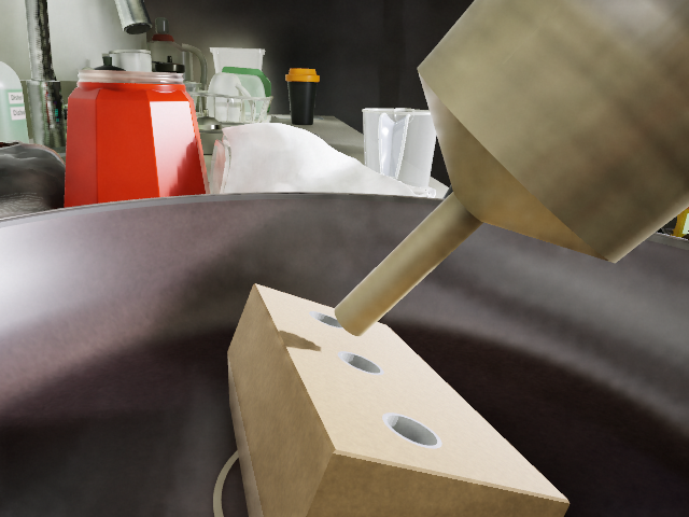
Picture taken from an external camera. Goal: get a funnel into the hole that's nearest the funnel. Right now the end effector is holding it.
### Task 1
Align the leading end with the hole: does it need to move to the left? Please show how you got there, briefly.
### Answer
Leading end at (349, 320), hole at (360, 362)
Gap along the axis ≈ 8.9 mm
Pushed straight in, it lands at (336, 351)
Its miss has a component of 26.7 px to the left
Scale that way ≈ 3.86 px/mm
Offset = 26.7 / 3.86 = 6.9 mm
Answer: No
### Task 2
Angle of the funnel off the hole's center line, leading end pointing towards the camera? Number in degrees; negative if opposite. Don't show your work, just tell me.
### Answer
-16
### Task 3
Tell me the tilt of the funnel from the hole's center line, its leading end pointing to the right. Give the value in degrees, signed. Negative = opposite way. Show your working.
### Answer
Leading end at (349, 320)
50 mm back along its center line: (493, 183)
If it were straight, that would be at (423, 138)
The difference has a component of 78.9 px to the right
At about 4.26 px/mm, that's 78.9 / 4.26 = 18.5 mm
Its rear end leans asin(18.5 / 50) = 22° that way, so its leading end points to the left
Answer: -22
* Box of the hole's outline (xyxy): [341, 353, 380, 373]
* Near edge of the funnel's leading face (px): (343, 328)
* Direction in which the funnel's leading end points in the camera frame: [-0.64, 0.66, 0.39]
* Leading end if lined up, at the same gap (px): (373, 331)
